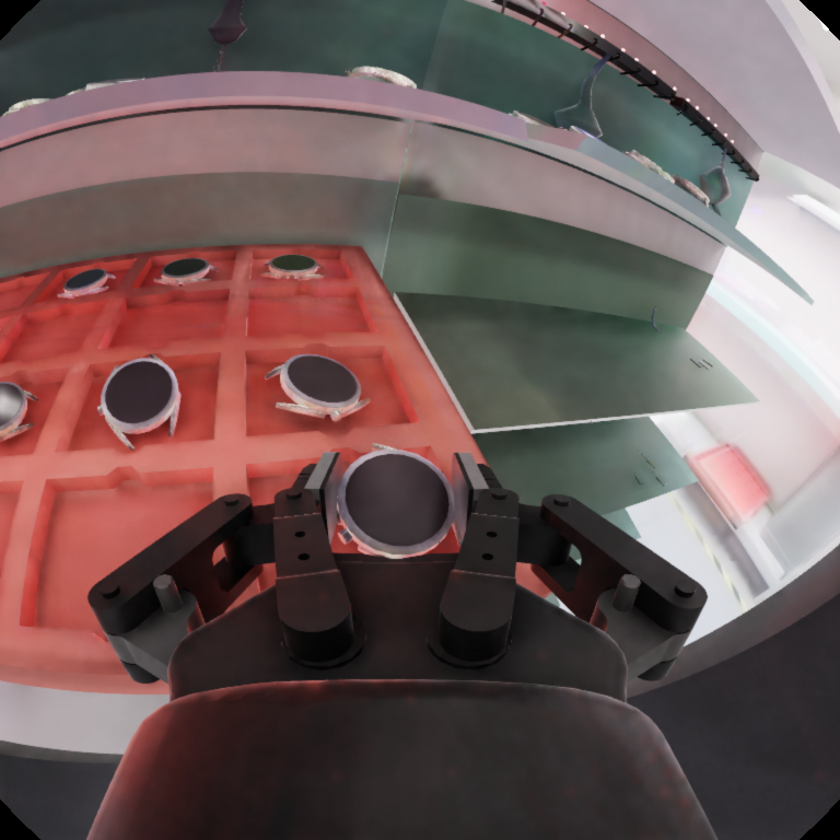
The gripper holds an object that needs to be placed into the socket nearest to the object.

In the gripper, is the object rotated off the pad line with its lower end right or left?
left

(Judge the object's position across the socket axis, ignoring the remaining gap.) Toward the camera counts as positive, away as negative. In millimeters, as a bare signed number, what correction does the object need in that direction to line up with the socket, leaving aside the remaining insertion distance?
3.3

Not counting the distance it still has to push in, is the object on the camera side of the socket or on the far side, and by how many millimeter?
On the far side, 3.3 mm.

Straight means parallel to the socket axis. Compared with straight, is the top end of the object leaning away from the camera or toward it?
Toward

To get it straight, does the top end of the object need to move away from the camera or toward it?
Away
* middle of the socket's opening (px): [360, 520]
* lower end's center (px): [393, 509]
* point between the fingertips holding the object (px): [397, 479]
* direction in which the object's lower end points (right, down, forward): [-0.22, 0.63, 0.74]
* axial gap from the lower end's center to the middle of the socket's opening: 9.5 mm
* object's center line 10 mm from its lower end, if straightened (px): [398, 495]
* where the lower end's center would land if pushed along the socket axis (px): [389, 521]
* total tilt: 6°
